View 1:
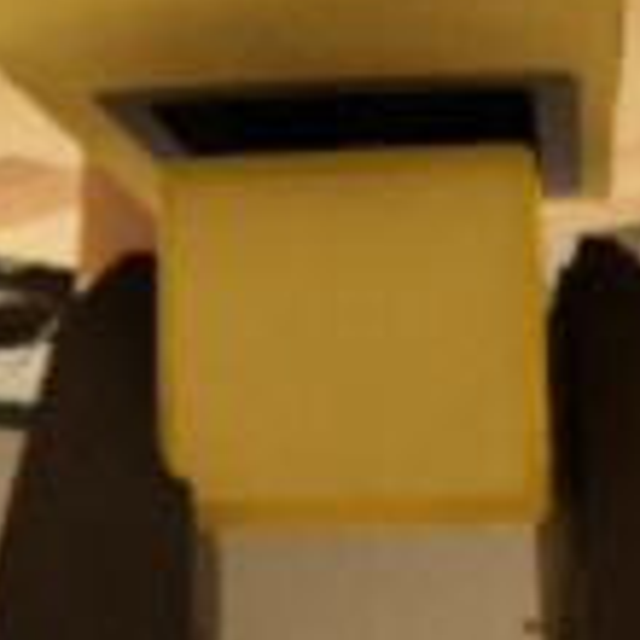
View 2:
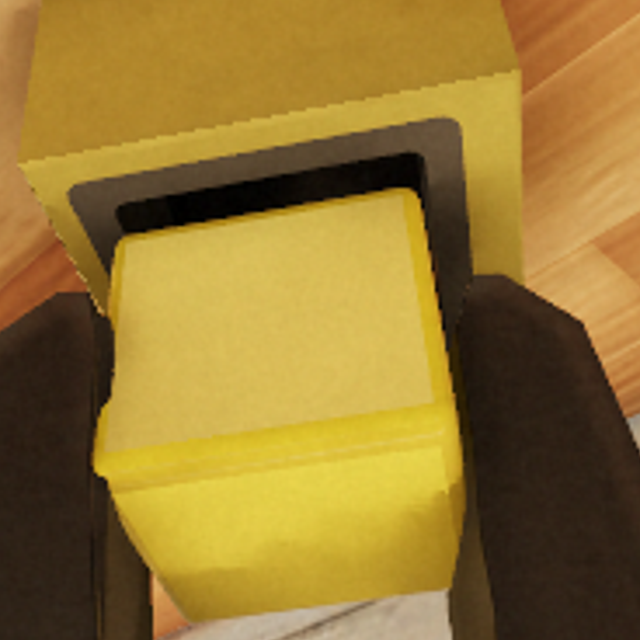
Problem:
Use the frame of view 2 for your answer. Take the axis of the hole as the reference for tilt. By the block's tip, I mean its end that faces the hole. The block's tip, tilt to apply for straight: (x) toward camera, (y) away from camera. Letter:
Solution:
x
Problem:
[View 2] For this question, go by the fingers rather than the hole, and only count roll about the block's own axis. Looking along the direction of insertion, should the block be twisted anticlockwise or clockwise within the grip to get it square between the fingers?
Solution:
clockwise
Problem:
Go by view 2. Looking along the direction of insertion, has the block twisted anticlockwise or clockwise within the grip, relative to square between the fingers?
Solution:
anticlockwise
